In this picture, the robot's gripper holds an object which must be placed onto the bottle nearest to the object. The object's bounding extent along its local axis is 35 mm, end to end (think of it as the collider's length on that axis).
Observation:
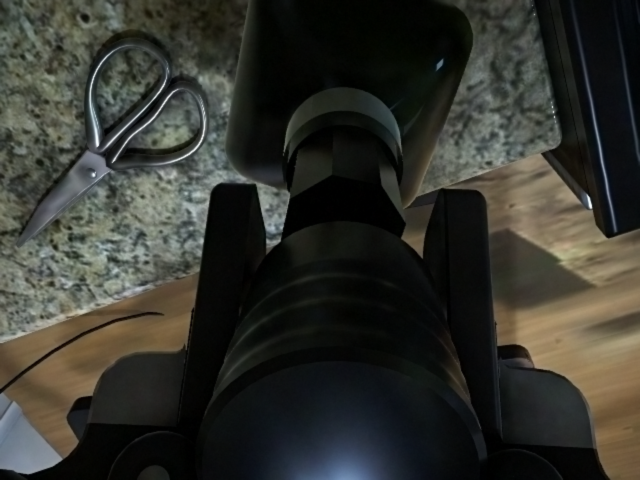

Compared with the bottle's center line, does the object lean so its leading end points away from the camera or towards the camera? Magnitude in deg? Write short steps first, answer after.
Leading end at (342, 310)
30 mm back along its center line: (340, 441)
If it were straight, that would be at (343, 468)
The difference has a component of 24.7 px towards the camera
At about 5.94 px/mm, that's 24.7 / 5.94 = 4.2 mm
Its rear end leans asin(4.2 / 30) = 8° that way, so its leading end points away from the camera
Answer: Away, 8°

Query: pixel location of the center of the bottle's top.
(342, 232)

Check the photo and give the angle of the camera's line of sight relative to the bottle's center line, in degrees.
29°

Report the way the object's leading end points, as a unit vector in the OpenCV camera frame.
[0.04, -0.37, 0.93]

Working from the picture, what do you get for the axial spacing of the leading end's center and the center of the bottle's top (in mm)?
26.1 mm

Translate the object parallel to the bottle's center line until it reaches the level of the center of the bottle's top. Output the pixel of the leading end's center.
(342, 231)
